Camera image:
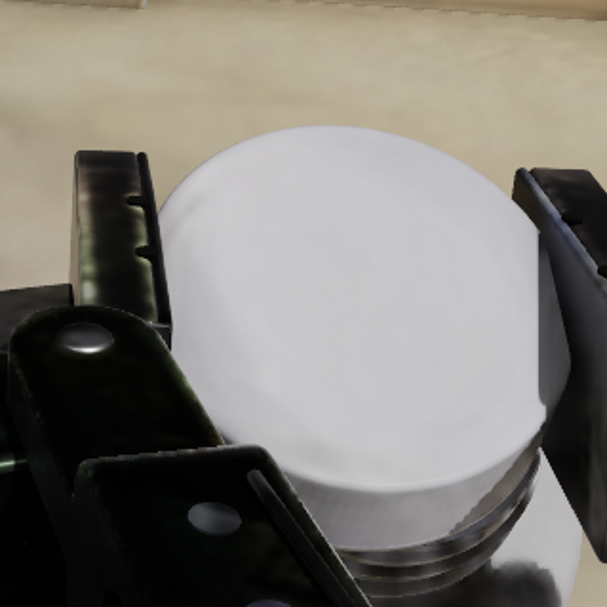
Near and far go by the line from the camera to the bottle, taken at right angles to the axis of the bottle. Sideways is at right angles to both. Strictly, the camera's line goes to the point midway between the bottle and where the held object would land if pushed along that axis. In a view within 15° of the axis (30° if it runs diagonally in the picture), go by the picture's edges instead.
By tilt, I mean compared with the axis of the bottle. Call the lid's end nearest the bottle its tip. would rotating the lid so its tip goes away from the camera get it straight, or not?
yes

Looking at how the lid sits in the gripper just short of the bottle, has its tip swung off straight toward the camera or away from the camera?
Its tip has swung 5° toward the camera.

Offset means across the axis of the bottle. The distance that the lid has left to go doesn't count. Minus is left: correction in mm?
6 mm

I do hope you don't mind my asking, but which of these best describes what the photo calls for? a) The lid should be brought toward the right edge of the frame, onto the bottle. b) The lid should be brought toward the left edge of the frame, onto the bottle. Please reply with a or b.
a

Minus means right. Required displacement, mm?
-6 mm

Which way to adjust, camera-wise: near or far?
Far.
